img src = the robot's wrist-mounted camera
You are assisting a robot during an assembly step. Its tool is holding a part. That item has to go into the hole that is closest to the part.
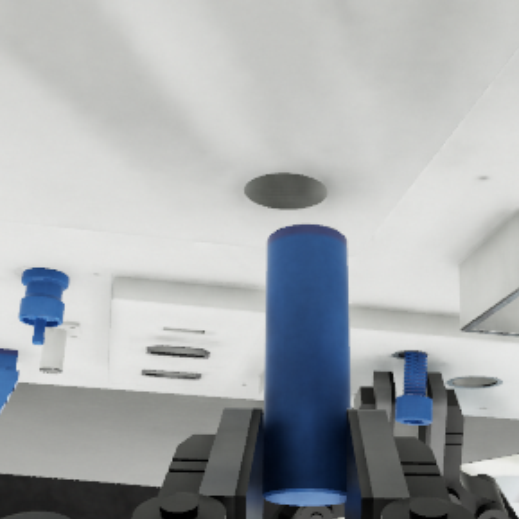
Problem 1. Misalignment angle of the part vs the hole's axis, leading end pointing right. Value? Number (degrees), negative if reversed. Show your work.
Leading end at [307, 240]
50 mm back along its center line: [306, 497]
If it were straight, that would be at [300, 499]
The difference has a component of 5.5 px right
At about 5.63 px/mm, that's 5.5 / 5.63 = 1.0 mm
Its back end leans asin(1.0 / 50) = 1° that way, so its leading end points left
Final answer: -1

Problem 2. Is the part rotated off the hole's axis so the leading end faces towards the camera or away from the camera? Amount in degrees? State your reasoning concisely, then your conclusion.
If it were straight, the part would be seen about 68° from end-on
It's seen about 65° from end-on
Its back end leans 68 - 65 = 3° towards the camera, so its leading end points away from the camera
Final answer: 3° away

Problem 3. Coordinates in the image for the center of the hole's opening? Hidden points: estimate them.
[285, 192]

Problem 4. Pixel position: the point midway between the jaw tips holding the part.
[304, 476]

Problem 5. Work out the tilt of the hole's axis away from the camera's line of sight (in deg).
64

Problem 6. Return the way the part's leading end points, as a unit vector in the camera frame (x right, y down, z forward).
[0.01, -0.93, 0.37]

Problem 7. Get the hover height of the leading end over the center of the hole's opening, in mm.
10.7

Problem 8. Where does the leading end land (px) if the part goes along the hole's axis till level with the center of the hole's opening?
[308, 191]
